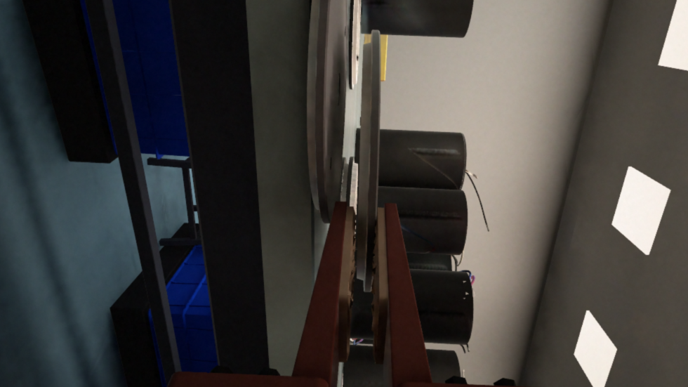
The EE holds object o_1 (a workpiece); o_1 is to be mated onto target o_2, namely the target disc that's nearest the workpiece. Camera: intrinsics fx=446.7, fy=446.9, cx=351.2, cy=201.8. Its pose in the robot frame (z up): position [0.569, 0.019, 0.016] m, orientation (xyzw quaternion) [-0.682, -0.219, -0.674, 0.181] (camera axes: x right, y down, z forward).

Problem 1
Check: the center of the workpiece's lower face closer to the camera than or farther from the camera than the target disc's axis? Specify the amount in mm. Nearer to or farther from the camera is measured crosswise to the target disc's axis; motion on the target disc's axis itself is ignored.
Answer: Hard to tell from this view: probably between 3.0 mm closer and 11.0 mm farther. I'd look again from closer, or from another side.
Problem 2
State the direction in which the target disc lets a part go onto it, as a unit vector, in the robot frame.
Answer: [0.00, 0.00, -1.00]
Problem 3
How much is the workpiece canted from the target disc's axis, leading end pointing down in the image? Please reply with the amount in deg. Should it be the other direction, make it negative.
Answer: 1.1
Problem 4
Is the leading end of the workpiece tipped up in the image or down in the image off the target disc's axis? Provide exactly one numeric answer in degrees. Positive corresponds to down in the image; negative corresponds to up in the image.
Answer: 1.1
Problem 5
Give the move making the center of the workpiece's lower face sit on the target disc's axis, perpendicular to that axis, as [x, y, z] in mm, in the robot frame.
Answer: [-22.9, 14.7, 0.0]
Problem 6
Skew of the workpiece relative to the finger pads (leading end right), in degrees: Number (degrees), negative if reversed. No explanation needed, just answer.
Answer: -89.7
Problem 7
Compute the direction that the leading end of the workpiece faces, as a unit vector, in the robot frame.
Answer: [0.01, -0.02, -1.00]
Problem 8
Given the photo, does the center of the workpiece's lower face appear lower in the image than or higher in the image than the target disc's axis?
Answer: Lower
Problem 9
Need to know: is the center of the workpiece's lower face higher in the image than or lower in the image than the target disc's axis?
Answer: Lower
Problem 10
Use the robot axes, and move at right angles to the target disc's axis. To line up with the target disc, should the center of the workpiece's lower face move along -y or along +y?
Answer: +y
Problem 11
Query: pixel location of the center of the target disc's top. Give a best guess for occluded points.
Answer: [339, 89]
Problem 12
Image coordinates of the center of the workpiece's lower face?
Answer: [360, 163]
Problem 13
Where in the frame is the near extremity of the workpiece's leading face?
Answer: [359, 175]
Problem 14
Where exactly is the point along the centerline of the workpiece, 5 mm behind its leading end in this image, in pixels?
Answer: [373, 164]
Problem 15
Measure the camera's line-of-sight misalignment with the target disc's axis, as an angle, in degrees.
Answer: 86.4
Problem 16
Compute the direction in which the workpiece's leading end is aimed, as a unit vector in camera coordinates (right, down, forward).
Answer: [-1.00, -0.03, 0.02]
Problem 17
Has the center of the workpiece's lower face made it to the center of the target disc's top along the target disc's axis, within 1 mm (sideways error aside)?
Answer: No
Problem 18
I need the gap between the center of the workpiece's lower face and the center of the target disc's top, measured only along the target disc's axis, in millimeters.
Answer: 8.4
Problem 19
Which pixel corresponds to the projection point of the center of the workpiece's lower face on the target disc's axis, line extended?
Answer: [363, 90]
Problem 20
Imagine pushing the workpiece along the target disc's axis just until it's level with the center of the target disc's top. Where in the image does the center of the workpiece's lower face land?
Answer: [337, 162]
